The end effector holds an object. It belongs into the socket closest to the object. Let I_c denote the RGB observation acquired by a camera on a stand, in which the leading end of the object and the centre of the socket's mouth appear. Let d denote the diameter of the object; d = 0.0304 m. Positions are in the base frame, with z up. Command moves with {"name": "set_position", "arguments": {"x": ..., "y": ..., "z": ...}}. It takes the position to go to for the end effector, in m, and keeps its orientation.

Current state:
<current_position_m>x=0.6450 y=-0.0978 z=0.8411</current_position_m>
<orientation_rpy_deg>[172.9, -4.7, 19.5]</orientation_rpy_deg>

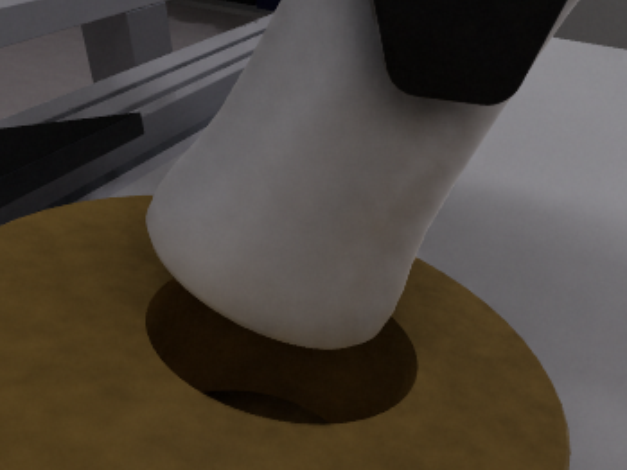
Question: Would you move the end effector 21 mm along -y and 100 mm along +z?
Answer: {"name": "set_position", "arguments": {"x": 0.6450, "y": -0.1188, "z": 0.9411}}
